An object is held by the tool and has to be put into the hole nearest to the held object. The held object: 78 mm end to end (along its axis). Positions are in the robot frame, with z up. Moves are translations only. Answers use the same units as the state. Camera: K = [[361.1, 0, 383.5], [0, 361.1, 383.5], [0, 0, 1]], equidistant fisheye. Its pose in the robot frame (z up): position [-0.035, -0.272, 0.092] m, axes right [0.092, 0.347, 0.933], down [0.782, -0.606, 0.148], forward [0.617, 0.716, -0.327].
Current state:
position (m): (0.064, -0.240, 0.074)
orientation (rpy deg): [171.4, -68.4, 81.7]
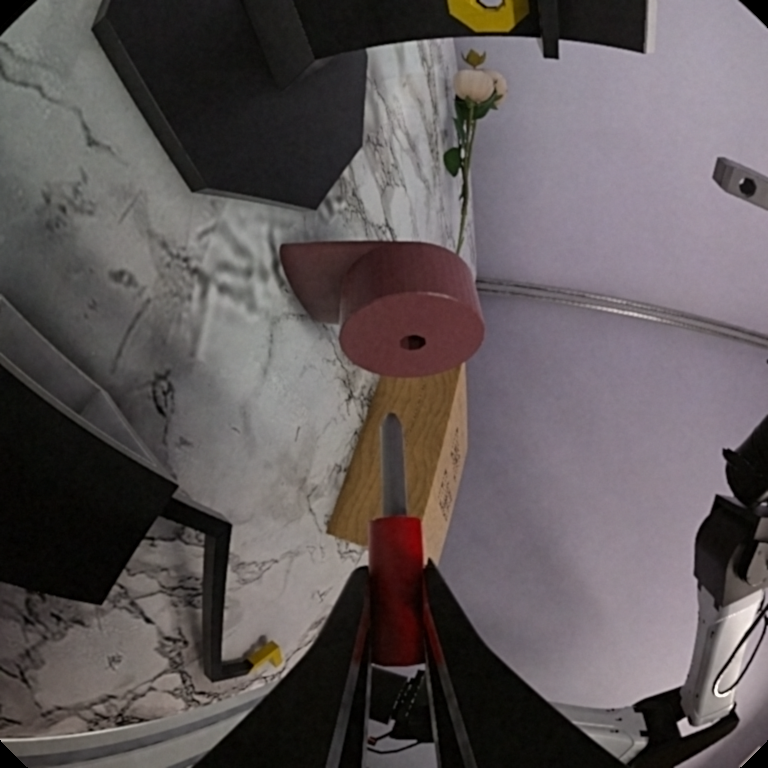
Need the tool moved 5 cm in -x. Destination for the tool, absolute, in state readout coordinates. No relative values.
(0.014, -0.240, 0.074)
